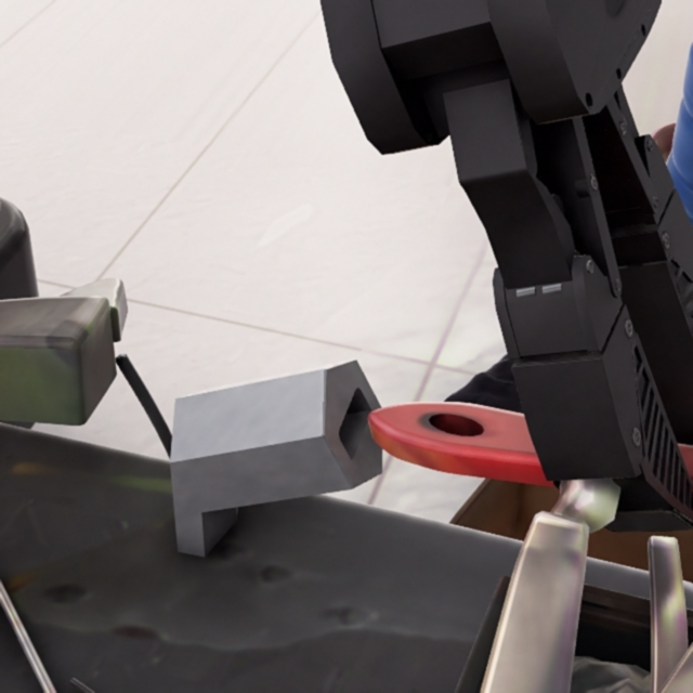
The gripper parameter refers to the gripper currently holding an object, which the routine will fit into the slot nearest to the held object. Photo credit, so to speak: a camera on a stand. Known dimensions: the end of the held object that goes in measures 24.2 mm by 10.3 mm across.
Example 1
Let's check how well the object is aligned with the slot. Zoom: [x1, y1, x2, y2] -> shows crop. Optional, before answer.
[300, 340, 540, 580]
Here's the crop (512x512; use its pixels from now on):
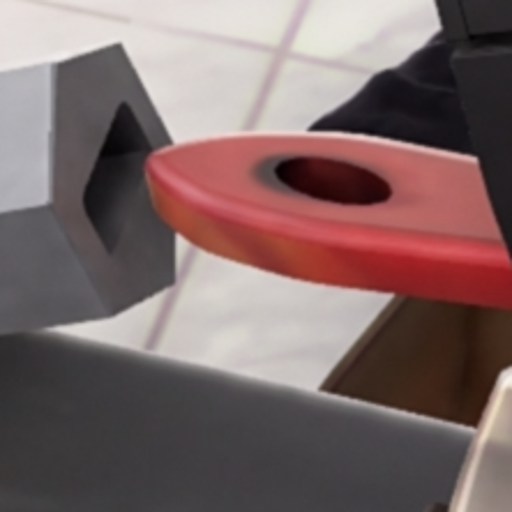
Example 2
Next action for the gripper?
Swing the object's rear end 17° up in the image and 3° toward the camera, pivoting on its leading end. Turn it 2° counterclockwise, as seen from its rear end. Shift the object 1.2 mm up in the image and 1.2 mm away from the camera. Then guide it straight in.
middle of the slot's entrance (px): (117, 175)
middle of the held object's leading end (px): (149, 177)
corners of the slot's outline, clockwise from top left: (123, 93), (153, 150), (111, 259), (79, 201)
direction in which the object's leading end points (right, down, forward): [-0.91, -0.12, 0.41]
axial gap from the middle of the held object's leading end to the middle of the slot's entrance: 5.8 mm
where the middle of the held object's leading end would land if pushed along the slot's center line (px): (115, 183)
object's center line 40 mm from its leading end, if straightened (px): (393, 134)
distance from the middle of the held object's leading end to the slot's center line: 1.7 mm
